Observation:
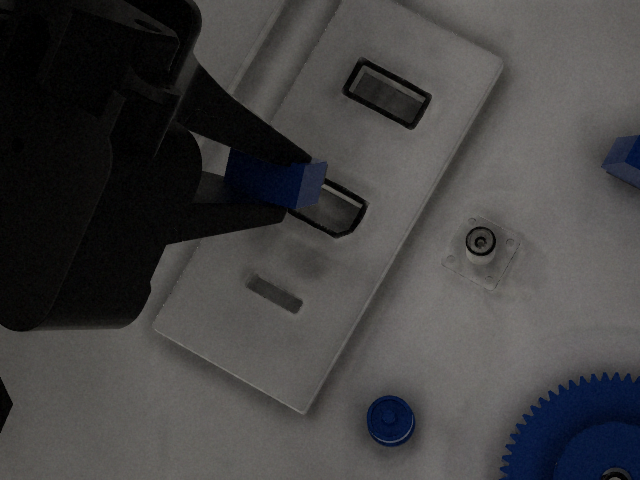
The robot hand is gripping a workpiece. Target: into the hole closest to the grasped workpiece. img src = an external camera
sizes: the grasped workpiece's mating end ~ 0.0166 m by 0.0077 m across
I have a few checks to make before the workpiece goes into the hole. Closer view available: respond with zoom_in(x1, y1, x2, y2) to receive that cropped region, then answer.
zoom_in(190, 80, 400, 290)
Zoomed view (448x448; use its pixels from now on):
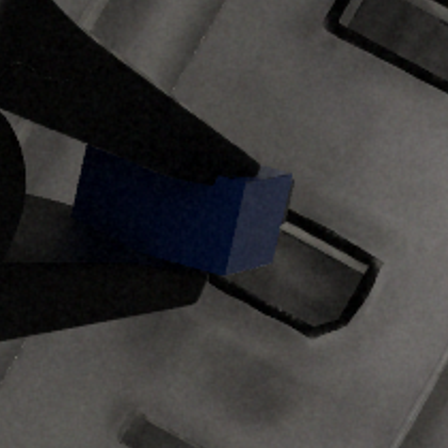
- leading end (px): [228, 192]
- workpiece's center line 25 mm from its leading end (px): [160, 206]
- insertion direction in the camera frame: [0.07, 0.19, 0.98]
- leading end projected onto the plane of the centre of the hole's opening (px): [244, 236]
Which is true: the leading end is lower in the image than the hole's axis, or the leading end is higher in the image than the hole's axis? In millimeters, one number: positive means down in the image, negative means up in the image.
-3.9
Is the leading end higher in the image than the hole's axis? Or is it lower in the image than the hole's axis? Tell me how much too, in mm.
higher, 3.9 mm
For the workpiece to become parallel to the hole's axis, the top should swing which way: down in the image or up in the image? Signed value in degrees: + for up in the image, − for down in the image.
16
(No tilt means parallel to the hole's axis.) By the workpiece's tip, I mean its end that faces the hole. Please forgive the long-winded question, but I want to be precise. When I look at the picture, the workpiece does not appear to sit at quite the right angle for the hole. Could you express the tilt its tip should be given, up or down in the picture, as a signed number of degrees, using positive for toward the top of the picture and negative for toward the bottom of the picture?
-16°
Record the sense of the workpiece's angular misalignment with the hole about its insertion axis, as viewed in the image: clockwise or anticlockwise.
anticlockwise
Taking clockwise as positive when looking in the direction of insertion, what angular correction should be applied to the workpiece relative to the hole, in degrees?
13°
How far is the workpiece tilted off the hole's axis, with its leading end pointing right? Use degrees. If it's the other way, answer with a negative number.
15
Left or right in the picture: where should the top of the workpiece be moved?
Right
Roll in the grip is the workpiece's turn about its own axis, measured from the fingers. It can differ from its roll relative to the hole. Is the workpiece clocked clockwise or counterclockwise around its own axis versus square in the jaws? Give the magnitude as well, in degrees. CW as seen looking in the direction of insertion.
counterclockwise, 13°
